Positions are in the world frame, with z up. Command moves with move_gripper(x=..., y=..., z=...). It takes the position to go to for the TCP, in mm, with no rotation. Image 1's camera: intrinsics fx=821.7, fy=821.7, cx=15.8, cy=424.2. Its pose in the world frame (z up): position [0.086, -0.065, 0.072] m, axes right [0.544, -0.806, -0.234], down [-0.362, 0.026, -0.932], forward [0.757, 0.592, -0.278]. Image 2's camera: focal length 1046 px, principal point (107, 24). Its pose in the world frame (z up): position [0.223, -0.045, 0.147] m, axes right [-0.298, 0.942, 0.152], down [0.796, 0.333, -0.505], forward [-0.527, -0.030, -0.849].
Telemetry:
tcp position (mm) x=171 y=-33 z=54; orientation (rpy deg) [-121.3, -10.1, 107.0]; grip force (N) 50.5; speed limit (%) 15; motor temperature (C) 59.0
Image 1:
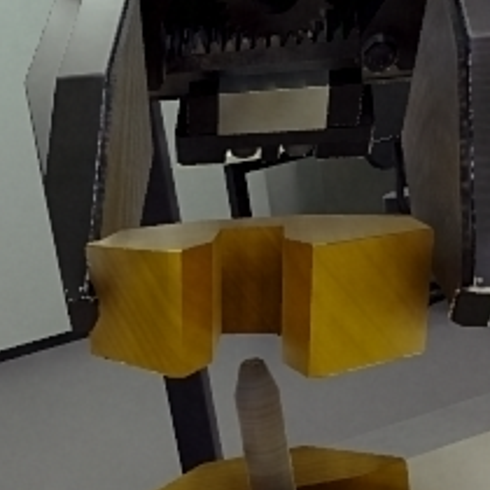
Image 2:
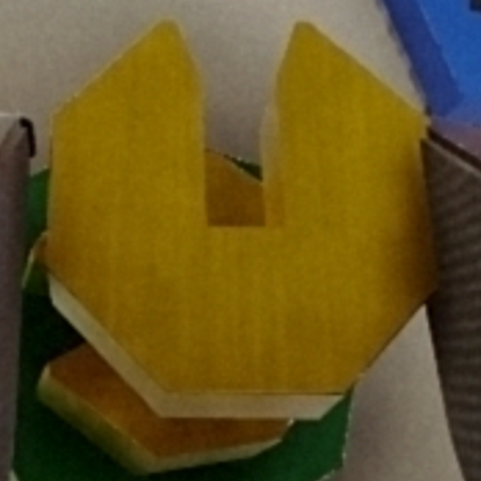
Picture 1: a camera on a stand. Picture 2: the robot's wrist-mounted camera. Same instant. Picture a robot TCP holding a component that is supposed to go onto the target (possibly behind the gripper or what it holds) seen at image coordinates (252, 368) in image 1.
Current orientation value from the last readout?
[-121.3, -10.1, 107.0]
